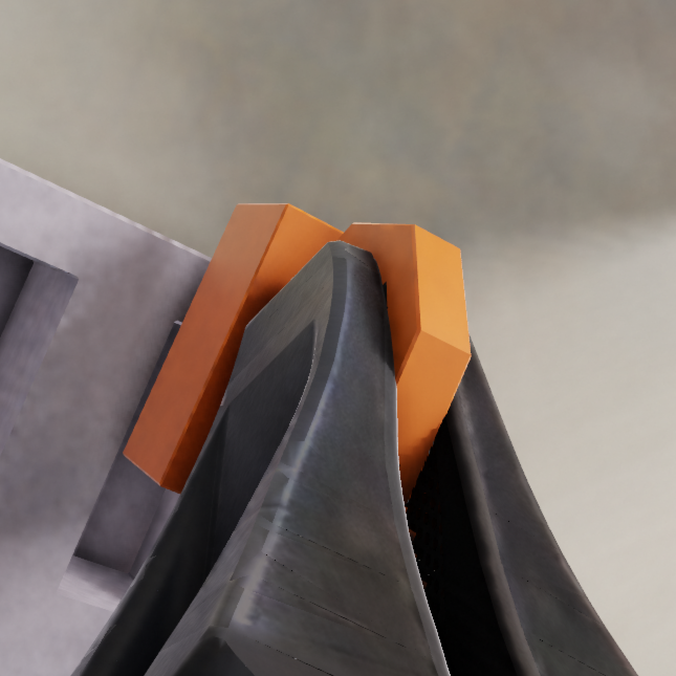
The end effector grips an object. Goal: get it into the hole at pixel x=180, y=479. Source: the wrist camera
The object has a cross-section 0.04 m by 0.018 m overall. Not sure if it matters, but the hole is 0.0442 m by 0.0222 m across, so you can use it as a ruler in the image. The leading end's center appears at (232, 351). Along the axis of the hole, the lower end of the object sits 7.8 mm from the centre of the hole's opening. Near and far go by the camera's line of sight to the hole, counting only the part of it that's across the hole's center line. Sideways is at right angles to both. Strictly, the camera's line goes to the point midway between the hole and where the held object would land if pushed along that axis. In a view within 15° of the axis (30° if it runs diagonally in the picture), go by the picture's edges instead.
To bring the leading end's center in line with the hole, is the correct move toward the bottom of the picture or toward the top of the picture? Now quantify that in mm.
down, 20.4 mm

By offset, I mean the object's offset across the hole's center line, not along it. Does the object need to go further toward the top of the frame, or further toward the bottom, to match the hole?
Further toward the bottom

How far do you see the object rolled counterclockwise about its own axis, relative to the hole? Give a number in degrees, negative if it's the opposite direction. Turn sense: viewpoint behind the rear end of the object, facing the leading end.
-1

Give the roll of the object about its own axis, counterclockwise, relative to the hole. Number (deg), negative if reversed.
-1

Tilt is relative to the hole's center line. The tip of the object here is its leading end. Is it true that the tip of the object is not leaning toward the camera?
Yes

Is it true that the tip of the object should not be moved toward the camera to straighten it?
No

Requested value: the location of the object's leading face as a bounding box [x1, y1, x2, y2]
[121, 202, 338, 498]

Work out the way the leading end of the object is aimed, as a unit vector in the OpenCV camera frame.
[-0.36, -0.06, 0.93]

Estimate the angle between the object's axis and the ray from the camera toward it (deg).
19°

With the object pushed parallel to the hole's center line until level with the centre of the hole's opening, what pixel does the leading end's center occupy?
(214, 344)

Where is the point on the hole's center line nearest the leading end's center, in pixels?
(197, 492)

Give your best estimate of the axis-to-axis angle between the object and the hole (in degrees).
4°
